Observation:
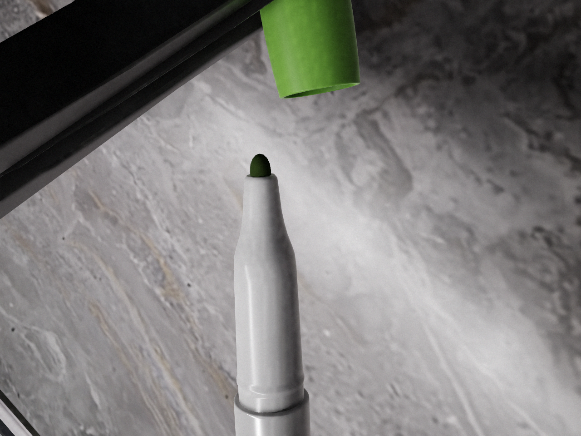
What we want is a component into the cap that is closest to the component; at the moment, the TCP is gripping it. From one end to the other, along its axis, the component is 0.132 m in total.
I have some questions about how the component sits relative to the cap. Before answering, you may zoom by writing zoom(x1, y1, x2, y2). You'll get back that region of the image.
zoom(30, 50, 390, 410)
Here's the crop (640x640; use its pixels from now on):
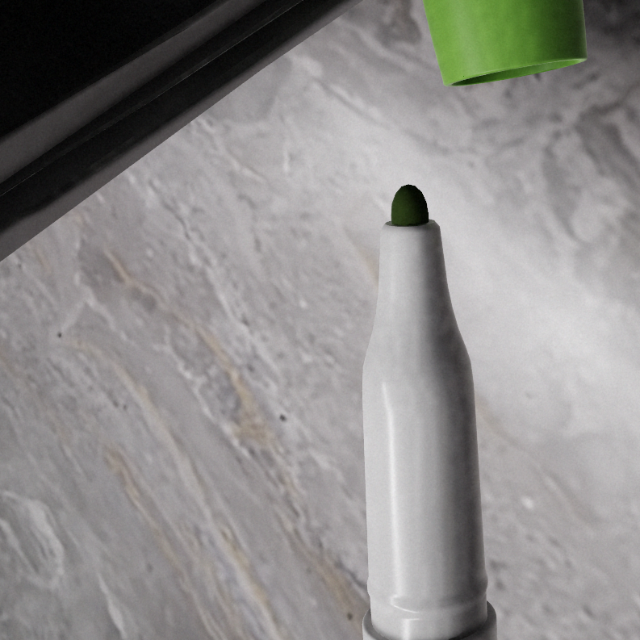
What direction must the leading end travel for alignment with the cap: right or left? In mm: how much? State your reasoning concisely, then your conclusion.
Leading end at (408, 184), cap at (515, 72)
Gap along the axis ≈ 6.6 mm
Pushed straight in, it lands at (390, 87)
Its miss has a component of 125.9 px left
Scale that way ≈ 14.06 px/mm
Offset = 125.9 / 14.06 = 9.0 mm
Answer: right, 9.0 mm
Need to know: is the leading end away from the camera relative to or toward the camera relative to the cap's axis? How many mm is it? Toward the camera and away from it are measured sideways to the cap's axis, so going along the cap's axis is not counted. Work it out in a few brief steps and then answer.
Leading end at (408, 184), cap at (515, 72)
Gap along the axis ≈ 6.6 mm
Pushed straight in, it lands at (390, 87)
Its miss has a component of 8.1 px toward the camera
Scale that way ≈ 1.0 px/mm
Offset = 8.1 / 1.0 = 8.1 mm
Answer: toward, 8.1 mm
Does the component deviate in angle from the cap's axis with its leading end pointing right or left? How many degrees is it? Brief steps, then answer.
Leading end at (408, 184)
30 mm back along its center line: (428, 587)
If it were straight, that would be at (486, 600)
The difference has a component of 58.5 px left
At about 13.74 px/mm, that's 58.5 / 13.74 = 4.3 mm
Its back end leans asin(4.3 / 30) = 8° that way, so its leading end points right
Answer: right, 8°
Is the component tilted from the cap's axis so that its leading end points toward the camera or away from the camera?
toward
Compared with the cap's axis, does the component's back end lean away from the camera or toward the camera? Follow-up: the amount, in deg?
away, 7°
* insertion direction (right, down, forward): [-0.18, -0.98, -0.11]
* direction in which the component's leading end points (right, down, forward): [-0.04, -0.97, -0.22]
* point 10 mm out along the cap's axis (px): (539, 205)
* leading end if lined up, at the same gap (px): (531, 160)
